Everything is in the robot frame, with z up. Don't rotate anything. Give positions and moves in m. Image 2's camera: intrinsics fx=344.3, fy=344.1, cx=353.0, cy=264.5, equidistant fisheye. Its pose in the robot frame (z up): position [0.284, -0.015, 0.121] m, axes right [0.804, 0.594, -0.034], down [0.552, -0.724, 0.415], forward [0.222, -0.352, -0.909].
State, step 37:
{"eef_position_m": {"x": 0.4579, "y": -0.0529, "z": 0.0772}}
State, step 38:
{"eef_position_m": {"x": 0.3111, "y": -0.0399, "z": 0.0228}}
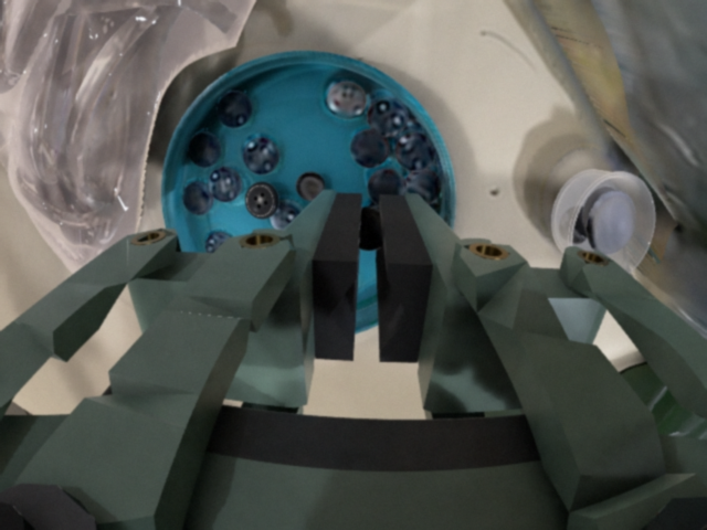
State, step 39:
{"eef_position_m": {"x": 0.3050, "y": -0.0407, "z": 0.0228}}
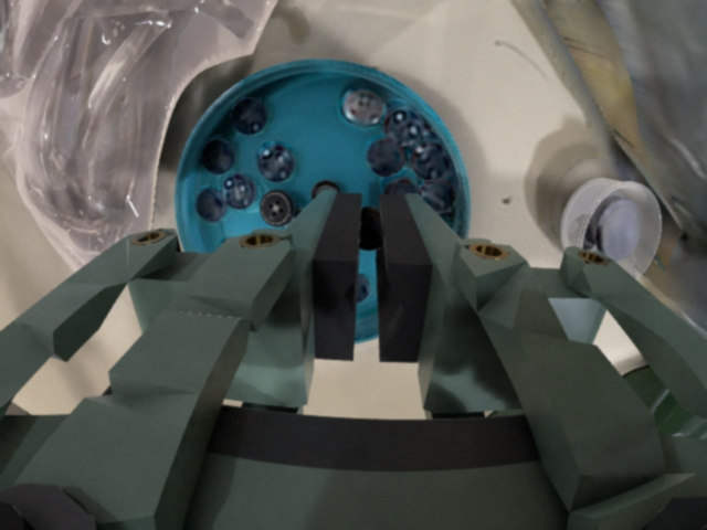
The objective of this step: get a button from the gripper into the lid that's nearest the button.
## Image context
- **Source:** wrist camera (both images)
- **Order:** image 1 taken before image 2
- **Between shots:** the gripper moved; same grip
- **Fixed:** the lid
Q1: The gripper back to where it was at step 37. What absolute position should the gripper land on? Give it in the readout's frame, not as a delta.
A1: {"x": 0.4579, "y": -0.0529, "z": 0.0772}
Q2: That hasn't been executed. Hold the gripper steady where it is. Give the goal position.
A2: {"x": 0.3050, "y": -0.0407, "z": 0.0228}
